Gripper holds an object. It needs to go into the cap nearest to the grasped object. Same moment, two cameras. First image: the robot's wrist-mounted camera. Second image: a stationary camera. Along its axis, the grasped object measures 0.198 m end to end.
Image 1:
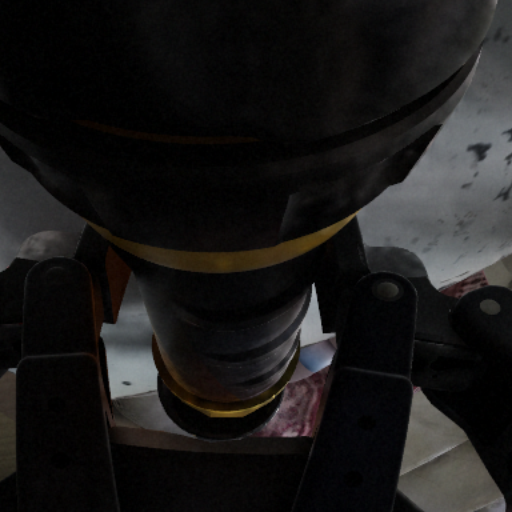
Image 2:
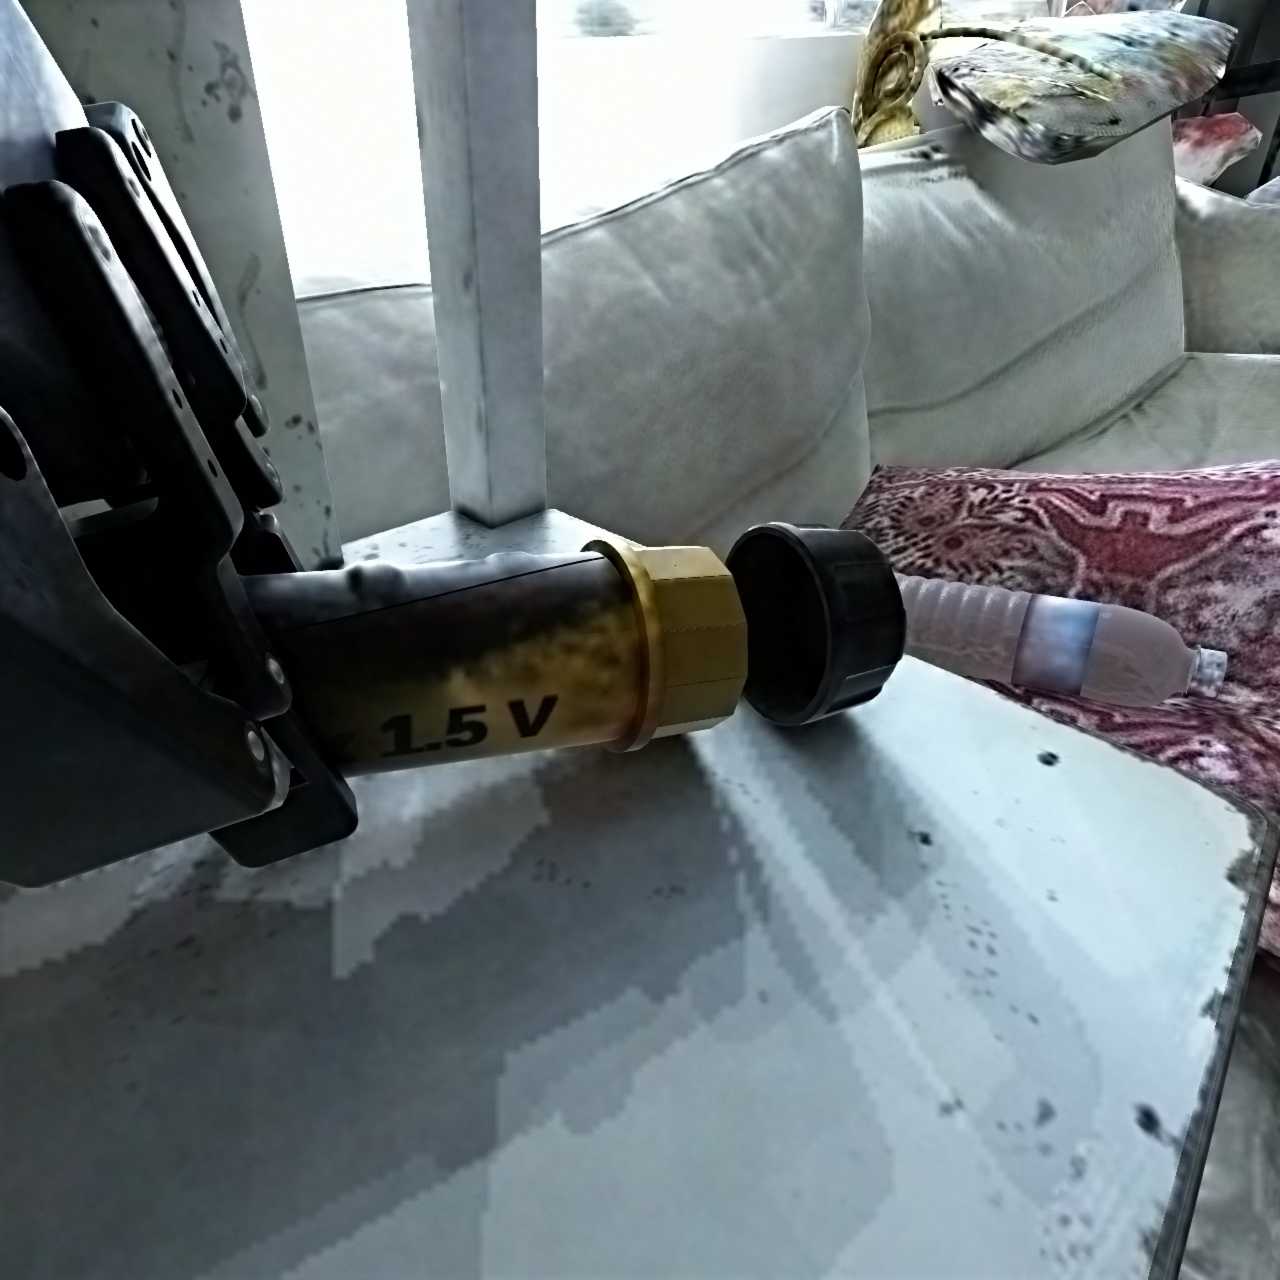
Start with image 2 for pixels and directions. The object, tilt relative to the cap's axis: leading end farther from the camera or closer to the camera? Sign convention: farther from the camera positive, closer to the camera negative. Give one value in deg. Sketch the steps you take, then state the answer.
If it were straight, the object would be seen about 62° from end-on
It's seen about 60° from end-on
Its rear end leans 62 - 60 = 2° closer to the camera, so its leading end points farther from the camera
Answer: 2
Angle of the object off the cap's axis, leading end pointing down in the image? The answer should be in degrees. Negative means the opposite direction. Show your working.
Leading end at (697, 636)
50 mm back along its center line: (501, 658)
If it were straight, that would be at (500, 666)
The difference has a component of 8.4 px up in the image
At about 4.49 px/mm, that's 8.4 / 4.49 = 1.9 mm
Its rear end leans asin(1.9 / 50) = 2° that way, so its leading end points down in the image
Answer: 2
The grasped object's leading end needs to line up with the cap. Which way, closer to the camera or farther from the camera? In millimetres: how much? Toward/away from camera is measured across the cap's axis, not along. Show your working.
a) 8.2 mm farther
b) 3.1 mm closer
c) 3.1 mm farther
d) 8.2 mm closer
Image 2: leading end at (697, 636), cap at (768, 625)
Image 1: leading end at (226, 362), cap at (221, 380)
Let g be the gap along the axis, d the offset away from image 2's camera, and s the offset downward in image 2
s ≈ -0.1 mm
In image 2 it looks 17.7 mm out along the axis: 0.84 g + 0.54 d = 17.7
In image 1 it looks 2.5 mm across the axis (right is positive): 0.78 d - 0.63 s = 2.5
Solving: g = 19.1 mm, d = 3.1 mm
Answer: b
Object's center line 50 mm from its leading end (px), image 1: (224, 318)
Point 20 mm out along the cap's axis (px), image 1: (220, 366)
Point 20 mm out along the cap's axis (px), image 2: (699, 636)
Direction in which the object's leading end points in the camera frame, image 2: [0.90, -0.10, 0.43]
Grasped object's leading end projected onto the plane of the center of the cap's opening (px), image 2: (761, 626)
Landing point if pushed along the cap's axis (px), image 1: (227, 376)
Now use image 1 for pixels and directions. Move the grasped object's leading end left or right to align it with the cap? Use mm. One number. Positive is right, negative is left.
-2.5
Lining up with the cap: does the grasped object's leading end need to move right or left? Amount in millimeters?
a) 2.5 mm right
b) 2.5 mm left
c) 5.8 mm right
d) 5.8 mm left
b
